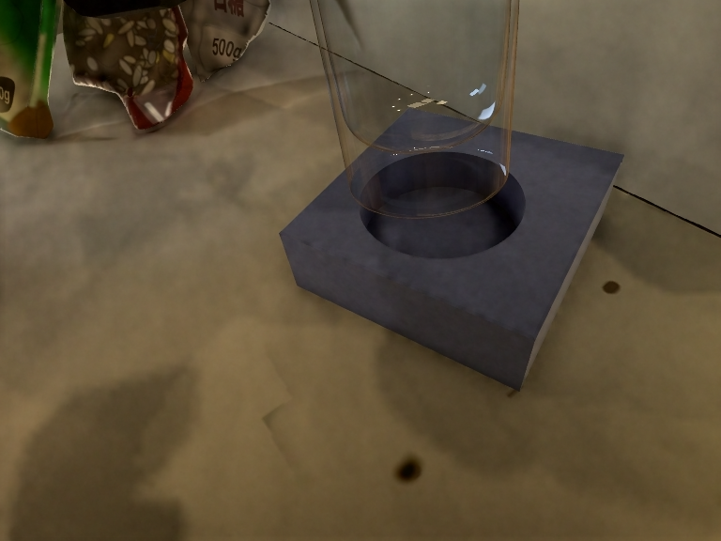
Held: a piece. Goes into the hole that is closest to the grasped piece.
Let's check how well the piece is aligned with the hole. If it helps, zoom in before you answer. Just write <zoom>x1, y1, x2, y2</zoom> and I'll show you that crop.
<zoom>230, 0, 630, 400</zoom>
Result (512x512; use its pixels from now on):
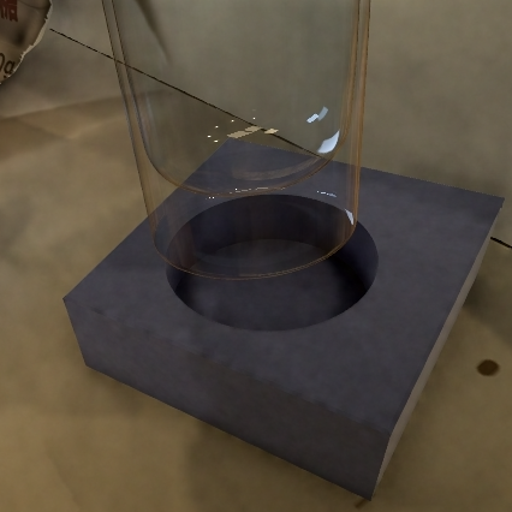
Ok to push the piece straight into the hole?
Not yet. Tilt the piece's rear end 3.6° right and 10.5° toward the camera, pivoting on its lower end. Shift the piece 4.5 mm right and 3.8 mm toward the camera. Then push it straight in.
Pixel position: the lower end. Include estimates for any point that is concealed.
(252, 230)
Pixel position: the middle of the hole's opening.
(268, 254)
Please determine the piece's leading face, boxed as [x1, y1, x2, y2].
[155, 189, 355, 283]
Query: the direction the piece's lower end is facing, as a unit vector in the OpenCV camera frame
[0.16, 0.79, 0.60]
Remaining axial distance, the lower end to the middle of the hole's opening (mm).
5.5 mm
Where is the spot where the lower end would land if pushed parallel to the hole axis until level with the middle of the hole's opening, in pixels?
(252, 246)
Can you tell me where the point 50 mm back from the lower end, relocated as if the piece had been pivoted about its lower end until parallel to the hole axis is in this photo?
(249, 38)
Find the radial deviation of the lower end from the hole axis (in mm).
5.9 mm
